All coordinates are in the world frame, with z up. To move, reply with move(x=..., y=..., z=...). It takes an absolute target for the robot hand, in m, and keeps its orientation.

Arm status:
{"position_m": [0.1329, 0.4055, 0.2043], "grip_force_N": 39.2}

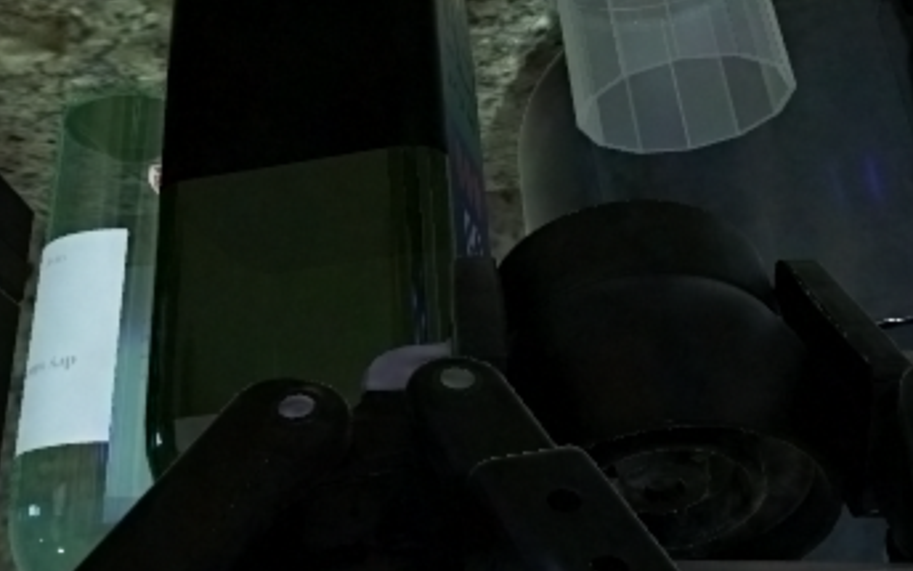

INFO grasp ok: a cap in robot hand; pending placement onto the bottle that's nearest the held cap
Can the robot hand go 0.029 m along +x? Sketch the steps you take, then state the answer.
Now at [0.1329, 0.4055, 0.2043]
Move by [0.0290, 0.0000, 0.0000]
x: 0.1329 + 0.0290 = 0.1619
y: 0.4055 + 0.0000 = 0.4055
z: 0.2043 + 0.0000 = 0.2043
=> move(x=0.1619, y=0.4055, z=0.2043)
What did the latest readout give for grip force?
39.2 N
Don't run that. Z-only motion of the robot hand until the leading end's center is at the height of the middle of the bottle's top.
move(x=0.1329, y=0.4055, z=0.1674)
